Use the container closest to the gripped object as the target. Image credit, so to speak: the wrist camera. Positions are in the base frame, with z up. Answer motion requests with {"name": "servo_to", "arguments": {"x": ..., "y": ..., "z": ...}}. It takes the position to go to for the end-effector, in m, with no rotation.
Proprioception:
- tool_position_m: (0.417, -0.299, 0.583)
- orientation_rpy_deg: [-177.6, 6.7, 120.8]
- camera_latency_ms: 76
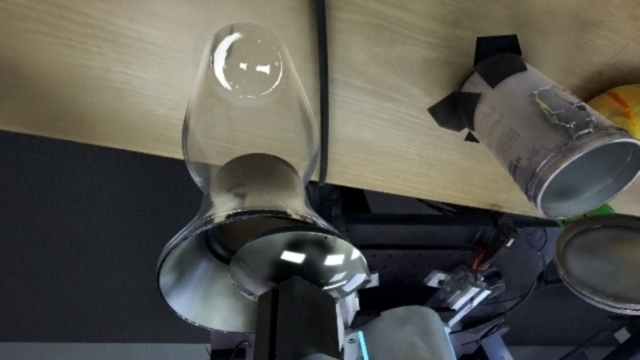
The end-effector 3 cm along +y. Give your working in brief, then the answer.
Now at (0.417, -0.299, 0.583)
Move by (0.000, 0.030, 0.000)
x: 0.417 + 0.000 = 0.417
y: -0.299 + 0.030 = -0.269
z: 0.583 + 0.000 = 0.583
Answer: {"name": "servo_to", "arguments": {"x": 0.417, "y": -0.269, "z": 0.583}}
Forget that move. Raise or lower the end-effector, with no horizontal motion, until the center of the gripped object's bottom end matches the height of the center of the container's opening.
{"name": "servo_to", "arguments": {"x": 0.417, "y": -0.299, "z": 0.578}}
